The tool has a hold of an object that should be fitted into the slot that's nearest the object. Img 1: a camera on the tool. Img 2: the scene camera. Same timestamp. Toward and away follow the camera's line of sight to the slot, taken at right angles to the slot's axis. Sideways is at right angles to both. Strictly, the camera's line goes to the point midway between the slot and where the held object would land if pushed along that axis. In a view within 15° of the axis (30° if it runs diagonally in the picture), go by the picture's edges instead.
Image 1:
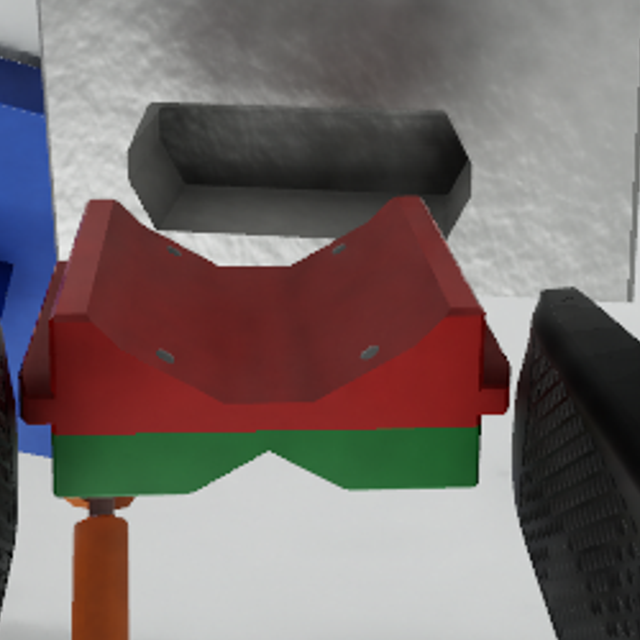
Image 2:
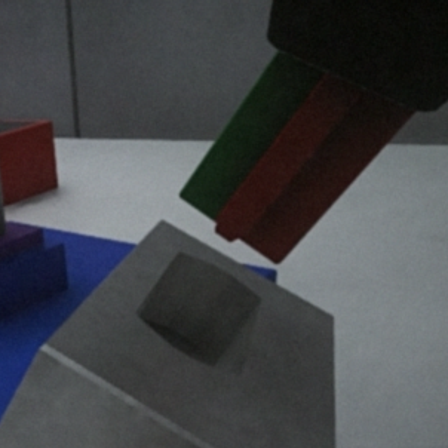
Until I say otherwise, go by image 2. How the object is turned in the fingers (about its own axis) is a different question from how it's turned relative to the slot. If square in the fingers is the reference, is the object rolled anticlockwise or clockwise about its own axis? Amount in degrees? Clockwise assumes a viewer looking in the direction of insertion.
1° clockwise
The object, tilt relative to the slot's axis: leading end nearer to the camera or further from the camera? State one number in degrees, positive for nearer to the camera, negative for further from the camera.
-13
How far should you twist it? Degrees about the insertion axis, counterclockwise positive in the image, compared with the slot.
+2
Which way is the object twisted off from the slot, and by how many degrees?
Clockwise, 2°
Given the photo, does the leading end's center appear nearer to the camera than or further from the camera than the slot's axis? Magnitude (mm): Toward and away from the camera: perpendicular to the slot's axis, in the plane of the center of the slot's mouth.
1.5 mm further
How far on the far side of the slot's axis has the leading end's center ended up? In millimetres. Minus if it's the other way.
1.5
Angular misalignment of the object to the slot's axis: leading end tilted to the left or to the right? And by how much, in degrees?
5° left
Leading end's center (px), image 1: (255, 268)
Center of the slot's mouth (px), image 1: (295, 172)
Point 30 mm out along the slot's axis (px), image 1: (257, 266)
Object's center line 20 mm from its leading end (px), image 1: (262, 335)
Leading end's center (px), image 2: (258, 186)
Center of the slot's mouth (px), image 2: (205, 305)
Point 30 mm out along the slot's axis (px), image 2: (300, 162)
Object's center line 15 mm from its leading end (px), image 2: (315, 113)
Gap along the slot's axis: 23.1 mm
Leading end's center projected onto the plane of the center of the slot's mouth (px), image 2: (190, 292)
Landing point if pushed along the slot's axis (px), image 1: (285, 196)
